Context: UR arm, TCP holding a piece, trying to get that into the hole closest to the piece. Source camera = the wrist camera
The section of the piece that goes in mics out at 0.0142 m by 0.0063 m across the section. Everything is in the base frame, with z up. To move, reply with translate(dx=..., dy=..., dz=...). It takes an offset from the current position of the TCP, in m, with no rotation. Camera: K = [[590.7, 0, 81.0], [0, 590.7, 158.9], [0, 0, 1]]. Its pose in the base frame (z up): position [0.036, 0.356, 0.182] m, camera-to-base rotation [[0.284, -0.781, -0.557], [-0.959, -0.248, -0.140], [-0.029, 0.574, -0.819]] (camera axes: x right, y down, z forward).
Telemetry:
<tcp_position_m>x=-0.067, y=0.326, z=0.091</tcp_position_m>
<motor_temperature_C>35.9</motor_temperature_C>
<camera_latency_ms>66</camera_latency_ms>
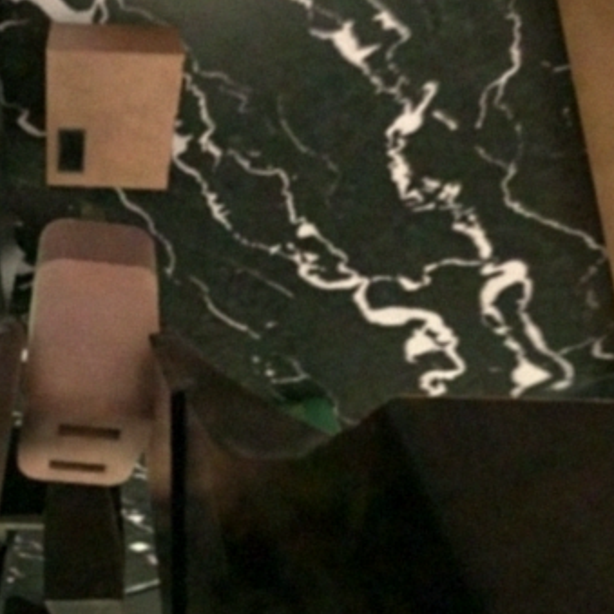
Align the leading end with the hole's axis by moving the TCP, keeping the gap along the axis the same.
translate(dx=-0.002, dy=0.007, dz=0.000)
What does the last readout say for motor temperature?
35.9 C
